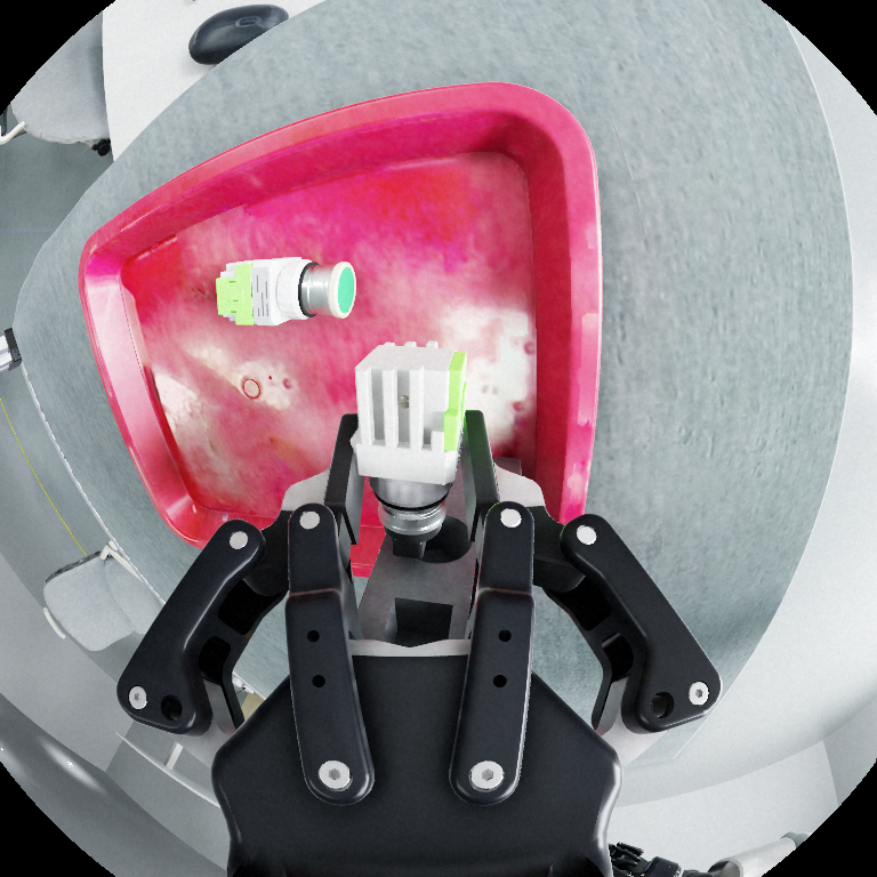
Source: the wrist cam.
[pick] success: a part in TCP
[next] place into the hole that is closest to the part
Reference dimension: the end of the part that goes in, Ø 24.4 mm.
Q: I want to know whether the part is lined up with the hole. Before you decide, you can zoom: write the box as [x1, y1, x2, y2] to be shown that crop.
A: [280, 340, 590, 650]
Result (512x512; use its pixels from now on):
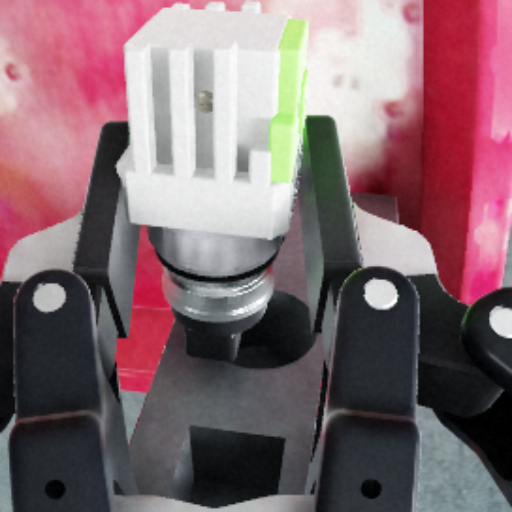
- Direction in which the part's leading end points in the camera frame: [-0.03, 0.87, 0.50]

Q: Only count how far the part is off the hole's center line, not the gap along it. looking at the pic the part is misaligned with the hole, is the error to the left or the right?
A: to the left
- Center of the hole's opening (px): (259, 325)
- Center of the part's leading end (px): (218, 328)
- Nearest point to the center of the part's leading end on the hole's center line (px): (259, 318)

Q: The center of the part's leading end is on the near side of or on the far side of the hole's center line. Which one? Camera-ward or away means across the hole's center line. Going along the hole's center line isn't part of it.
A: Near side

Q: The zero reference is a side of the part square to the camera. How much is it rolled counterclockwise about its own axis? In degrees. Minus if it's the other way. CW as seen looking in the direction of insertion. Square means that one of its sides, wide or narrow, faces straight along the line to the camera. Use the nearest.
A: -12
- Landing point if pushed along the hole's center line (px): (219, 335)
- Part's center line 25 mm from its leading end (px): (217, 243)
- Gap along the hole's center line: 2.3 mm
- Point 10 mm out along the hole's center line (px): (260, 294)
